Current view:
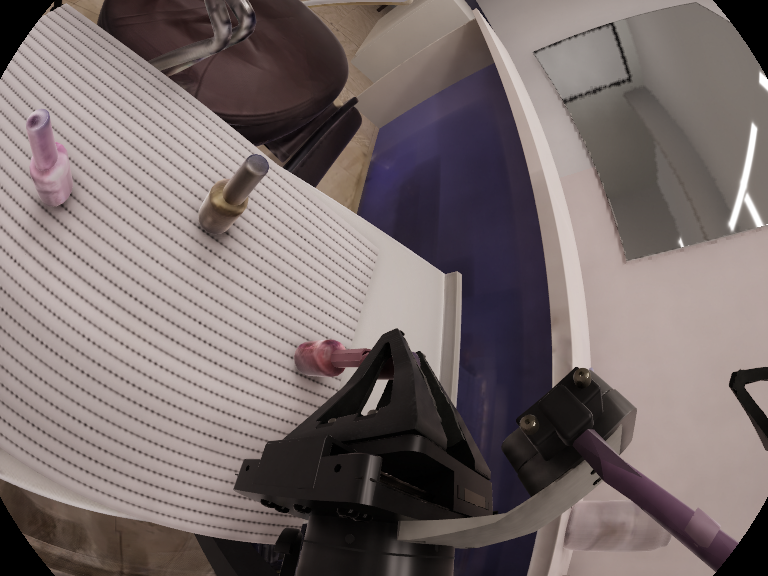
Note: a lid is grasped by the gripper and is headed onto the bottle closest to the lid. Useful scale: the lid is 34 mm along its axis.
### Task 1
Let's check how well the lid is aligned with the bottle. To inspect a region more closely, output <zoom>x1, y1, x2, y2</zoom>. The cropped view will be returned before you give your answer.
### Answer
<zoom>320, 310, 420, 410</zoom>
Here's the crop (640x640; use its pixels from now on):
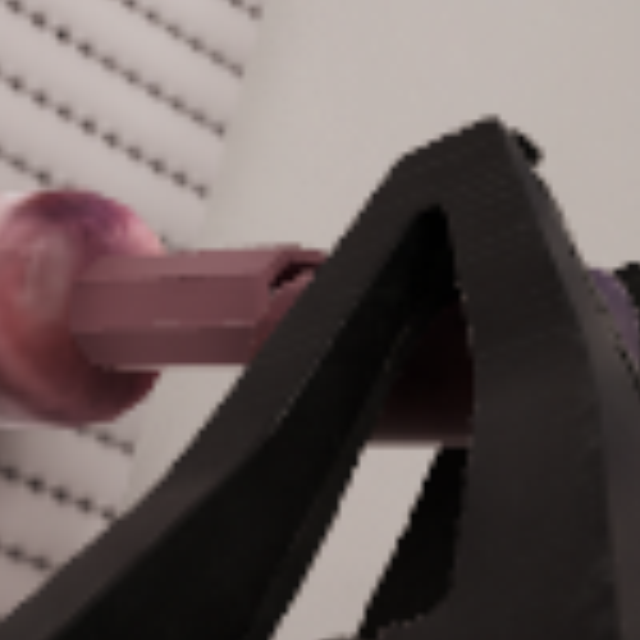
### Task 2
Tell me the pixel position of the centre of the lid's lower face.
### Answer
[308, 360]
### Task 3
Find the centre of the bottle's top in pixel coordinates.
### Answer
[302, 306]
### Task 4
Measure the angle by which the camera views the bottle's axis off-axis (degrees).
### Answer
43.0°
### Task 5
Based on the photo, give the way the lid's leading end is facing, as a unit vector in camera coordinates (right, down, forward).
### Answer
[-0.73, 0.19, 0.66]
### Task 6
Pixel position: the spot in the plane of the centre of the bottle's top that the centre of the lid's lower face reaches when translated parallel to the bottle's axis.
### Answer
[277, 360]
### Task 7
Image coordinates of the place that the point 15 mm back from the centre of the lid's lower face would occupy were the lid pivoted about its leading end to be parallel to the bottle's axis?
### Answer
[426, 358]
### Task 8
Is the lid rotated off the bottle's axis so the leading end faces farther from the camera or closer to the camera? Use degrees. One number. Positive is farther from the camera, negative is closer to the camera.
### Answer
-0.6
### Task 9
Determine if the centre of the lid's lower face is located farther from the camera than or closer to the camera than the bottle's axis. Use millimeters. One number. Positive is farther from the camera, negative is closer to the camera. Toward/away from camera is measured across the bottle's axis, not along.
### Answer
-3.5
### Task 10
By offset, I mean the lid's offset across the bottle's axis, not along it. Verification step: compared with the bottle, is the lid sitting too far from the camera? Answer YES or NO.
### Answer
NO
